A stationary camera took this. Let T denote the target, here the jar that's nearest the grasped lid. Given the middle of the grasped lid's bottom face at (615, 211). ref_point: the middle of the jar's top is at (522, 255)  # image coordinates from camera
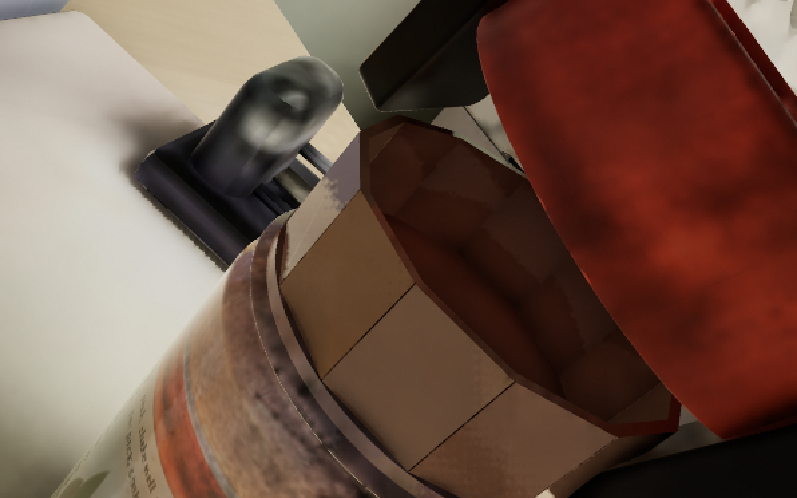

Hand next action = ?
Swing the grasped lid's upper end 15 deg up in the image and 4 deg closer to the camera, pivoting on its bottom. Shift the grasped lid 4 mm up in the image and 5 mm closer to the camera. Then guide it straight on.
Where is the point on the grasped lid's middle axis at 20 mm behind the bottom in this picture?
(791, 120)
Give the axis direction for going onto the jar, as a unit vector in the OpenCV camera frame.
[-0.53, 0.69, 0.49]
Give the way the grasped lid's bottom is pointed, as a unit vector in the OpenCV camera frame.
[-0.72, 0.50, 0.48]
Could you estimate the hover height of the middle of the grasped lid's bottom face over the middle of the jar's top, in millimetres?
10 mm
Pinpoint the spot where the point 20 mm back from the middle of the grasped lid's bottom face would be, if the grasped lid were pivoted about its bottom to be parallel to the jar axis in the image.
(755, 83)
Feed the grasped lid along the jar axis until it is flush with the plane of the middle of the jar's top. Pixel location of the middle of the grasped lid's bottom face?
(555, 266)
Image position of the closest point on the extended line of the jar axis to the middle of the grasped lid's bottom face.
(582, 197)
